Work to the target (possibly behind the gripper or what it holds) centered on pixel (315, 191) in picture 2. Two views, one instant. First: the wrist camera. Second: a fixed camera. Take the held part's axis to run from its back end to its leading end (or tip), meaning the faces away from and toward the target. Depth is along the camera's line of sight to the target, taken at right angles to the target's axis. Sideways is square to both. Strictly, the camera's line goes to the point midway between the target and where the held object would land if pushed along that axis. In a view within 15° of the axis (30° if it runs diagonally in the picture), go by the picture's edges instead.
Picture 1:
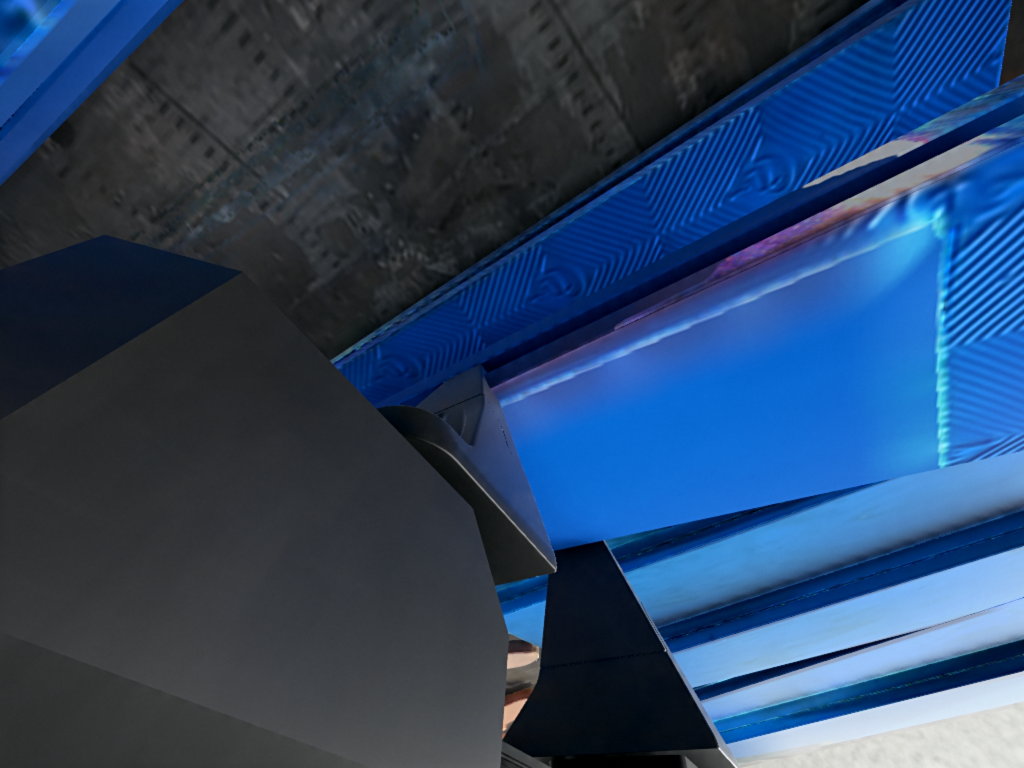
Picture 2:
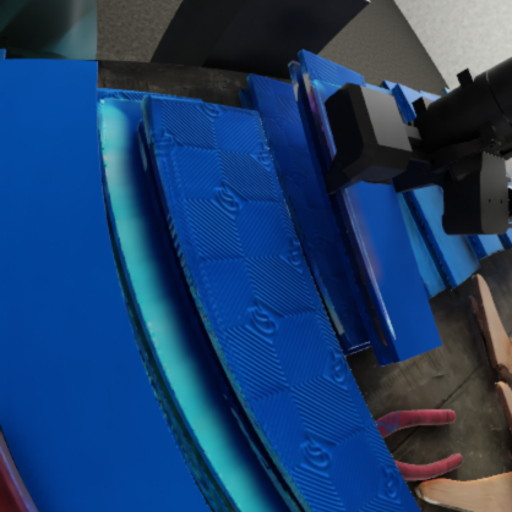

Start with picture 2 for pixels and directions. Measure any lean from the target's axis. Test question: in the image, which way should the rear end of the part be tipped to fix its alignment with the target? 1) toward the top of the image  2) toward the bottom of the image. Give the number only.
1

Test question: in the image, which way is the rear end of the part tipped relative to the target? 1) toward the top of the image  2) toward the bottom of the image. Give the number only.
2

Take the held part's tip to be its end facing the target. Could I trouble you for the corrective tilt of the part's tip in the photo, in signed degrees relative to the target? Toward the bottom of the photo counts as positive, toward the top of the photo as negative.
+6°

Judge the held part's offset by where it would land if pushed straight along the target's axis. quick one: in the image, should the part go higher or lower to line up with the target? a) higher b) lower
a
